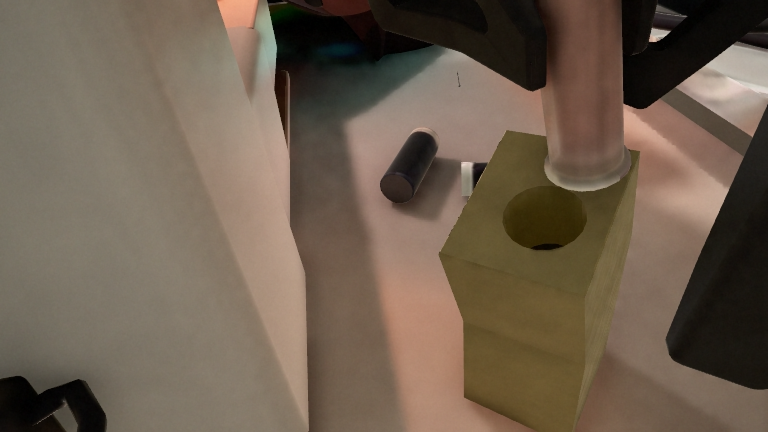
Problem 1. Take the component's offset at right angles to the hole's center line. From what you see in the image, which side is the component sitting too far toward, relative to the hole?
The right

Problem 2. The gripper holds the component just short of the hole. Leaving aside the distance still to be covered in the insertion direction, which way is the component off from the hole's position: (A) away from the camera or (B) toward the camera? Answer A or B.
A

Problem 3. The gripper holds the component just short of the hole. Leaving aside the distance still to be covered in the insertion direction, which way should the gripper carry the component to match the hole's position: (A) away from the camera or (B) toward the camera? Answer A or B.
B

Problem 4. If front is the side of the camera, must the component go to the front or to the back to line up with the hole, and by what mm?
To the front, 2 mm.

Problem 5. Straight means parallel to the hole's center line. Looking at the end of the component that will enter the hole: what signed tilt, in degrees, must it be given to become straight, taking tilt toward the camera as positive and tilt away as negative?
-9°

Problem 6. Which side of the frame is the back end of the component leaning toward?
Left

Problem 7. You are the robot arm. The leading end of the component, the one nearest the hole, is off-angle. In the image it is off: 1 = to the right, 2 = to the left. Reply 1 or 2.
1

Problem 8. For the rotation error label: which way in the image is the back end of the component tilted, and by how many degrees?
Left, 2°
